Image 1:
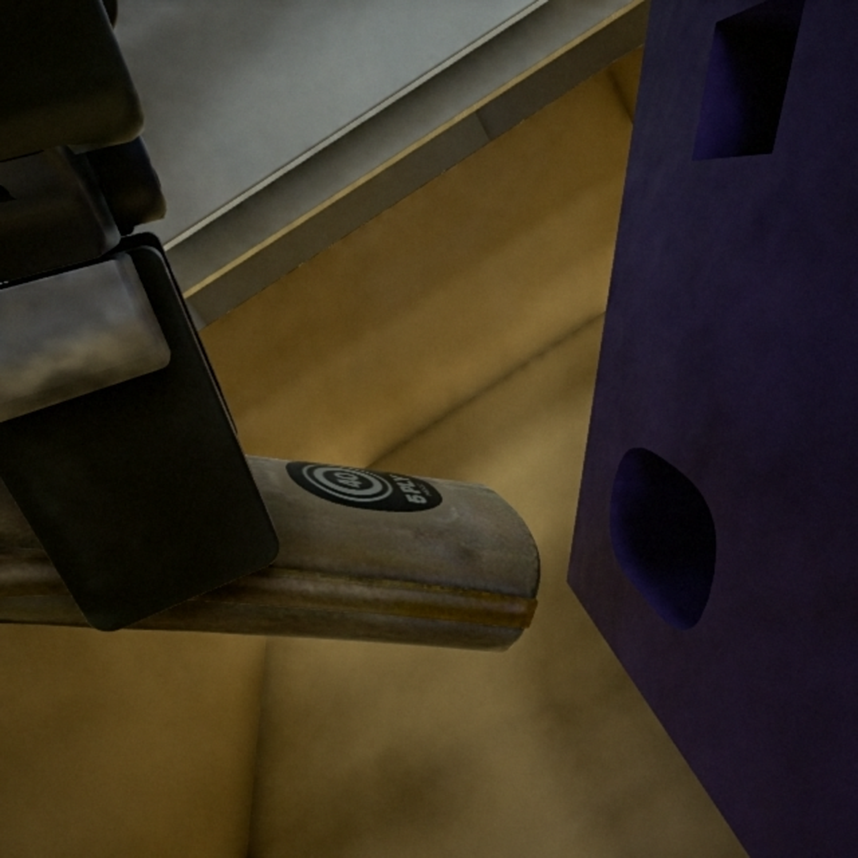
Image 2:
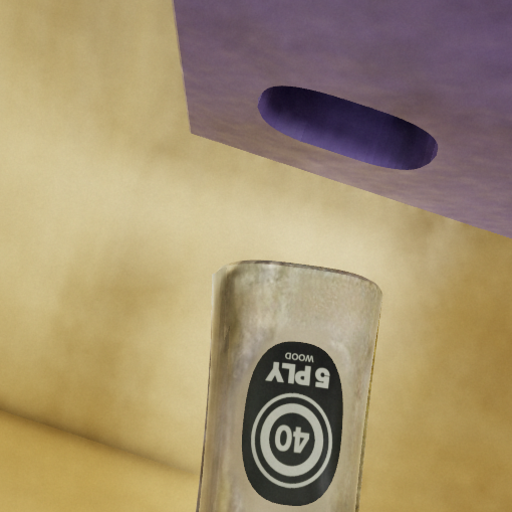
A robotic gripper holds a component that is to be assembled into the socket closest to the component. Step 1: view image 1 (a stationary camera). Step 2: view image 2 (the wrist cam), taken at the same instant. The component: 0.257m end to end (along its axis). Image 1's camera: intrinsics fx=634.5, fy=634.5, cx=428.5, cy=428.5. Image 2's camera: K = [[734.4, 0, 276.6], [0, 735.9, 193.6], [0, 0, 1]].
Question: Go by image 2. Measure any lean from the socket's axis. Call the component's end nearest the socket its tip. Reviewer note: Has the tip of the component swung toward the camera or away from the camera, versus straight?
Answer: The tip has swung 15° away from the camera.

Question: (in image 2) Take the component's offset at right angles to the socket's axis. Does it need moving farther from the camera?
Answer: No.

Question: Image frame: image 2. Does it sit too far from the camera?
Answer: Yes.

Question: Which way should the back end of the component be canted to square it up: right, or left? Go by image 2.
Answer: It should be canted left.
